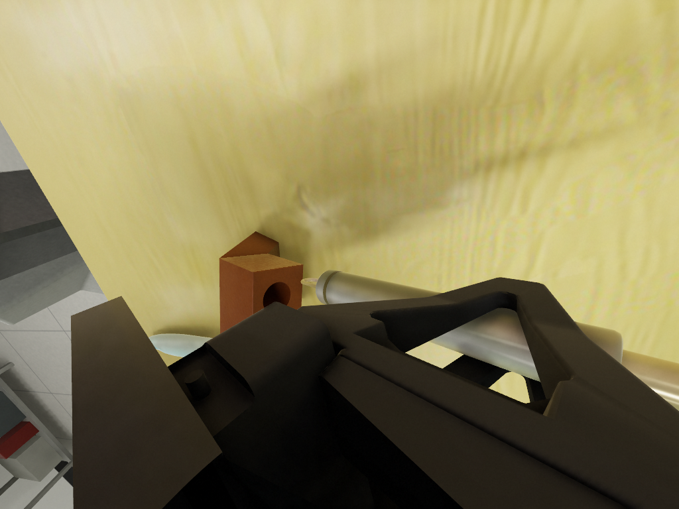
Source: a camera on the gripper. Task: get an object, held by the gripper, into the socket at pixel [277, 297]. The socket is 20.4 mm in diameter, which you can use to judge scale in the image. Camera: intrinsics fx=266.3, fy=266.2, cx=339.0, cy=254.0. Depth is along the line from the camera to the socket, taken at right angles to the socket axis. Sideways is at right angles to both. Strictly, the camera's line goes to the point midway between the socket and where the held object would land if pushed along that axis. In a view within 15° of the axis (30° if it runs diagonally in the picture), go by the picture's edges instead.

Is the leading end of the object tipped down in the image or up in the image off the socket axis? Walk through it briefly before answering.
Leading end at (304, 279)
50 mm back along its center line: (370, 298)
If it were straight, that would be at (373, 304)
The difference has a component of 4.0 px up in the image
At about 2.13 px/mm, that's 4.0 / 2.13 = 1.9 mm
Its tail end leans asin(1.9 / 50) = 2° that way, so its leading end points down in the image
Answer: down
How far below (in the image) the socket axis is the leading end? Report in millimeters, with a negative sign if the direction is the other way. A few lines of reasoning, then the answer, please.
Leading end at (304, 279), socket at (277, 297)
Gap along the axis ≈ 15.5 mm
Pushed straight in, it lands at (289, 274)
Its miss has a component of 26.4 px up in the image
Scale that way ≈ 1.62 px/mm
Offset = 26.4 / 1.62 = 16.3 mm
Answer: -16.3
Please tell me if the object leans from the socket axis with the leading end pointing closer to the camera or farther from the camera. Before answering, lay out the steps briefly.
Leading end at (304, 279)
50 mm back along its center line: (370, 298)
If it were straight, that would be at (373, 304)
The difference has a component of 4.9 px closer to the camera
At about 1.14 px/mm, that's 4.9 / 1.14 = 4.3 mm
Its tail end leans asin(4.3 / 50) = 5° that way, so its leading end points farther from the camera
Answer: farther
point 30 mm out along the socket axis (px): (309, 313)
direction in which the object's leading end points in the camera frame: [-0.70, -0.11, 0.71]
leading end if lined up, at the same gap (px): (292, 305)
